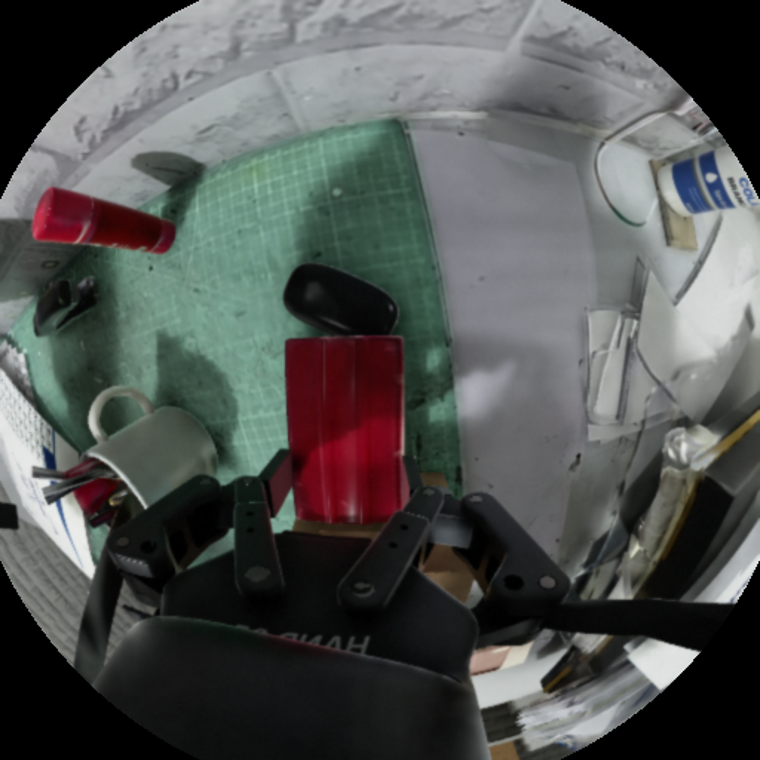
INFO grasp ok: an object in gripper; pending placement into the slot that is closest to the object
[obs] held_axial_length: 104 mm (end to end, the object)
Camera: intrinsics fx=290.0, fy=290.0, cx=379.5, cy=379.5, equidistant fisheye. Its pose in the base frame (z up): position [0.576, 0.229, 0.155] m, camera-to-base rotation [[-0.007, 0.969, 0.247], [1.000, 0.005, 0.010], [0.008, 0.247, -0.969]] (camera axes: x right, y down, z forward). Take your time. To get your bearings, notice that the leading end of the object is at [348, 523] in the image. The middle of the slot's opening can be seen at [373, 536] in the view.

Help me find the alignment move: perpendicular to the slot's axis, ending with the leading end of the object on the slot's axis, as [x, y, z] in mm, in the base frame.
[0.0, 14.2, 2.6]
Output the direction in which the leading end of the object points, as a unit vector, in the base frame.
[0.98, 0.02, 0.20]
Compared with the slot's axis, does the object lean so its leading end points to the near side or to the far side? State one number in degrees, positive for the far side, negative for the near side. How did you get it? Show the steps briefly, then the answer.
If it were straight, the object would be seen about 47° from end-on
It's seen about 59° from end-on
Its back end leans 59 - 47 = 12° to the far side, so its leading end points to the near side
Final answer: -12
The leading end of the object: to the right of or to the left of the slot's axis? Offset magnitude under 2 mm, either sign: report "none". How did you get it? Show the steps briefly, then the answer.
Leading end at [348, 523], slot at [373, 536]
Gap along the axis ≈ 8.1 mm
Pushed straight in, it lands at [349, 532]
Its miss has a component of 24.1 px left
Scale that way ≈ 1.72 px/mm
Offset = 24.1 / 1.72 = 14.0 mm
Final answer: Left
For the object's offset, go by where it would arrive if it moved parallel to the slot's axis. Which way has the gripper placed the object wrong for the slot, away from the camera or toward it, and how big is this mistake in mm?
Away from the camera, 3.6 mm.
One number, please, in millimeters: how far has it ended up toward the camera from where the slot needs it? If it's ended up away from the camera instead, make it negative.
-3.6 mm
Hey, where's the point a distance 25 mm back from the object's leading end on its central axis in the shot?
[346, 484]
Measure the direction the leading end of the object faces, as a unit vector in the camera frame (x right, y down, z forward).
[0.01, 1.00, 0.05]
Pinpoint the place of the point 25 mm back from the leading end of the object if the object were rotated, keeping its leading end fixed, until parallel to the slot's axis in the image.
[346, 489]
